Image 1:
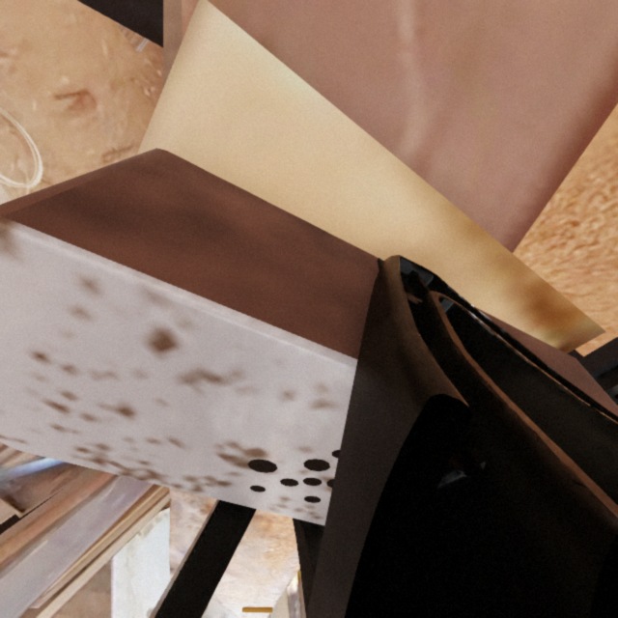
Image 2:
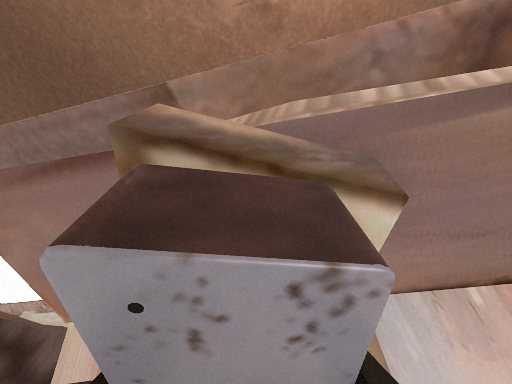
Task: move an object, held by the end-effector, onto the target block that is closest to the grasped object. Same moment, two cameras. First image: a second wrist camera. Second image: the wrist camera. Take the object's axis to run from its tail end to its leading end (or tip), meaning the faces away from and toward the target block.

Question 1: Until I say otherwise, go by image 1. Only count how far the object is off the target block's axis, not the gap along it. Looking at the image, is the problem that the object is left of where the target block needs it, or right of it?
It's right of it.

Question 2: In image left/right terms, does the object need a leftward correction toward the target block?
Yes

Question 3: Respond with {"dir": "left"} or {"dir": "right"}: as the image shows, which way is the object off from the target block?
{"dir": "right"}

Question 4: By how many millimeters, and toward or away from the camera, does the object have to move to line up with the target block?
2.3 mm toward the camera.

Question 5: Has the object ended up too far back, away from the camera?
Yes

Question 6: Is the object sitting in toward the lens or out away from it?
out

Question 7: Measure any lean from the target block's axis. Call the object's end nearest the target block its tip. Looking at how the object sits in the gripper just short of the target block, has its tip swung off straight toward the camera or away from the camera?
Its tip has swung 8° toward the camera.

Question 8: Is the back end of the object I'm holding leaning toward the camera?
No.

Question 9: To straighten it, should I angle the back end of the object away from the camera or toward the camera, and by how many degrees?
Toward the camera, 8 degrees

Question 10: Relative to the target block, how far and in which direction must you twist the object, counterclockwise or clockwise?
Twist it 7° clockwise.
